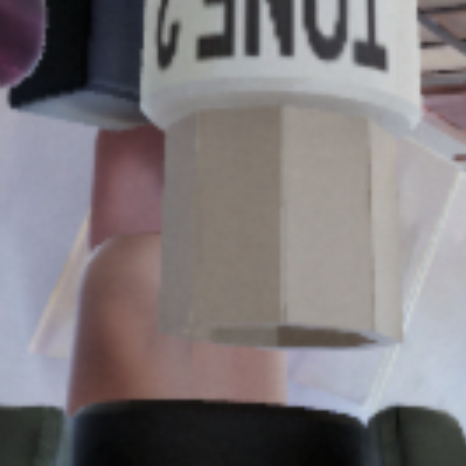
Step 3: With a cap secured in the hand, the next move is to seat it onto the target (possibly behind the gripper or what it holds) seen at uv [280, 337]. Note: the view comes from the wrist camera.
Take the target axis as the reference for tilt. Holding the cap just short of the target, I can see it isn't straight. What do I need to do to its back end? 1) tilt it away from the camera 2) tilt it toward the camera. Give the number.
1
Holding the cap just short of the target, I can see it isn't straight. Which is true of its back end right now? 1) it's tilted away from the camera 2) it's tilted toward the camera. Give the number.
2
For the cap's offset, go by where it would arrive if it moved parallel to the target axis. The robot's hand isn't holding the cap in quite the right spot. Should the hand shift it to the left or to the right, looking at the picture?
It should shift it to the right.
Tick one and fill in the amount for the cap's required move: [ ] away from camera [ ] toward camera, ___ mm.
Toward camera, 7.2 mm
